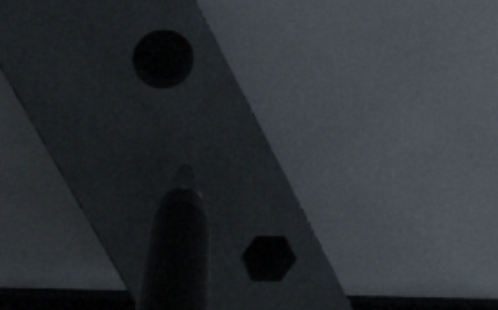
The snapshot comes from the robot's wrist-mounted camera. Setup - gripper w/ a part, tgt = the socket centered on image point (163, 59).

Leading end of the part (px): (185, 170)
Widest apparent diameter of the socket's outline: 62 px
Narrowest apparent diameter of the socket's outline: 58 px
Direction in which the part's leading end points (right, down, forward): [0.09, -0.19, 0.98]
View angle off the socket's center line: 18.5°
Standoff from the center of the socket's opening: 3.9 mm
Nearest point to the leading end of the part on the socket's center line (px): (165, 66)
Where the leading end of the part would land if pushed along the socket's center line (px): (182, 161)

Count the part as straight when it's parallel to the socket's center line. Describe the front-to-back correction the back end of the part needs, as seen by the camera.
Leaning away from the camera

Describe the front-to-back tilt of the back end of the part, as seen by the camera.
Leaning toward the camera

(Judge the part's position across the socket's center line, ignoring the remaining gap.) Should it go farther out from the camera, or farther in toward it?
Farther in toward the camera, 18.0 mm.
